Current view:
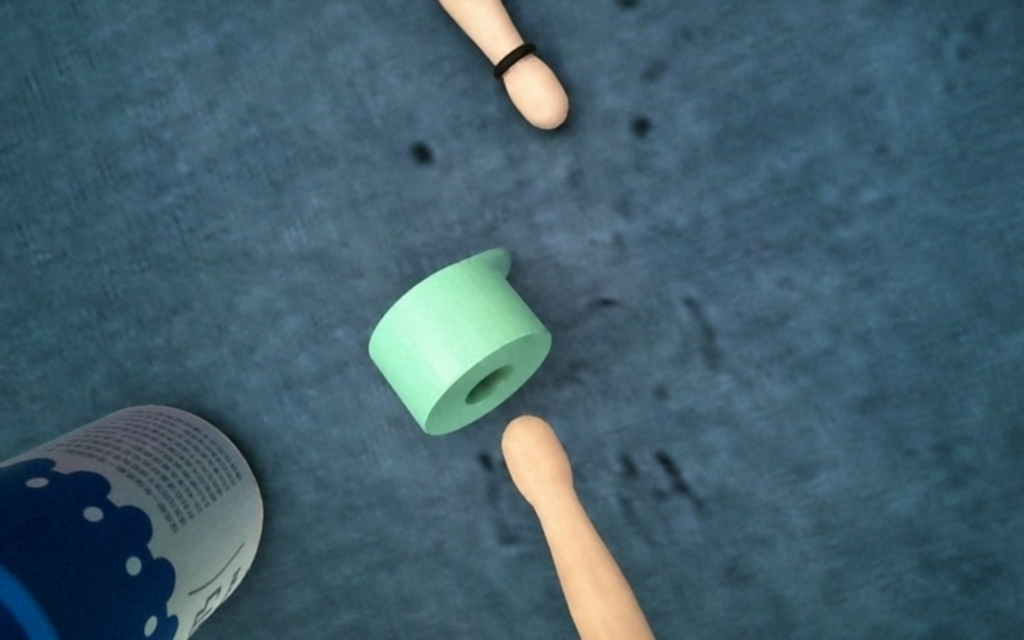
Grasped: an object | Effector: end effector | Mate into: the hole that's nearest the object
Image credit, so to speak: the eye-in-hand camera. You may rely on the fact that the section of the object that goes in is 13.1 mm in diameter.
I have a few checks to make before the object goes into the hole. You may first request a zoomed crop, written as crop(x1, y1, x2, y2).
crop(390, 320, 700, 630)
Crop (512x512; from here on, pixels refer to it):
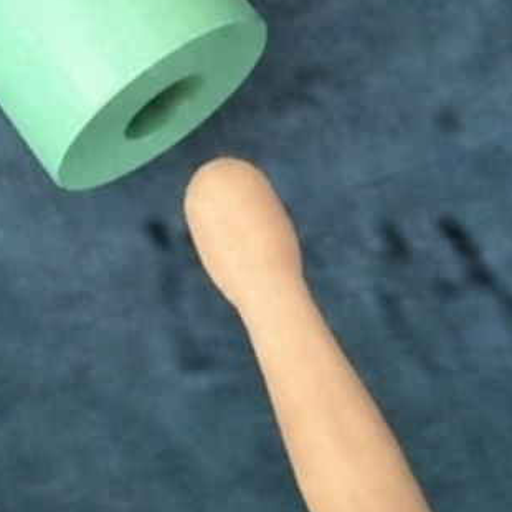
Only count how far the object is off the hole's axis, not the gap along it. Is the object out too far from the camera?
No
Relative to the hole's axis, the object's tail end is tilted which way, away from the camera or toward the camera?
Away
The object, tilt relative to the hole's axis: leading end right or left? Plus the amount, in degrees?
Right, 13°
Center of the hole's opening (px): (164, 107)
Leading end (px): (210, 162)
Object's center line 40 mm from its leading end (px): (336, 439)
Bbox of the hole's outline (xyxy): [124, 74, 204, 139]
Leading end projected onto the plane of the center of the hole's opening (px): (163, 101)
